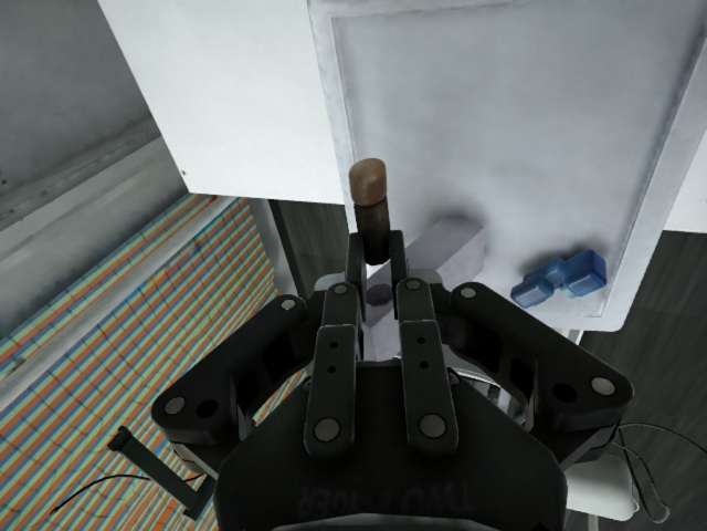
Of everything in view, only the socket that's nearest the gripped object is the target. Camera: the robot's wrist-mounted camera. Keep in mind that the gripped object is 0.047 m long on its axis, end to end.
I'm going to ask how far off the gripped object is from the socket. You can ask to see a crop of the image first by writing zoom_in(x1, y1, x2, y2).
zoom_in(280, 150, 520, 390)
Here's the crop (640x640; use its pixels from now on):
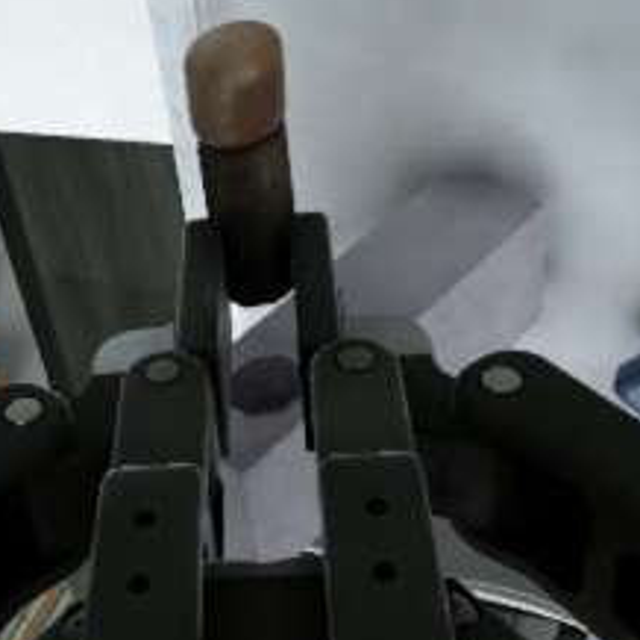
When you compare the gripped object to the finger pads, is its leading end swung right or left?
right
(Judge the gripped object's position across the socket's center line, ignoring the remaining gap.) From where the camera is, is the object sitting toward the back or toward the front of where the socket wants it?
back
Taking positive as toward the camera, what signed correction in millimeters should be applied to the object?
+1.7 mm
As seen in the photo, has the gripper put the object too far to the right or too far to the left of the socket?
It has put it too far to the right.
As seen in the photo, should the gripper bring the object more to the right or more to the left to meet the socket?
It should bring it more to the left.
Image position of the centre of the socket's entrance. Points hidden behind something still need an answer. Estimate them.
(265, 384)
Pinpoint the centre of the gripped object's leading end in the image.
(261, 286)
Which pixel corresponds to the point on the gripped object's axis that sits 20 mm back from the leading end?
(247, 191)
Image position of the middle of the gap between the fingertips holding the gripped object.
(259, 264)
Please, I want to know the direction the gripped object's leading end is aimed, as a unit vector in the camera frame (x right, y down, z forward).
[0.15, 0.76, 0.63]
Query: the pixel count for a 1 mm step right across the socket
5.3
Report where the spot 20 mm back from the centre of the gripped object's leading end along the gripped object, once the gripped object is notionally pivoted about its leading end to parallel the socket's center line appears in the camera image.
(246, 191)
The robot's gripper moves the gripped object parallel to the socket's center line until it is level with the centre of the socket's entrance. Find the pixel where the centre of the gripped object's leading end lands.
(276, 376)
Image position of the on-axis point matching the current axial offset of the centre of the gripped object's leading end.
(249, 294)
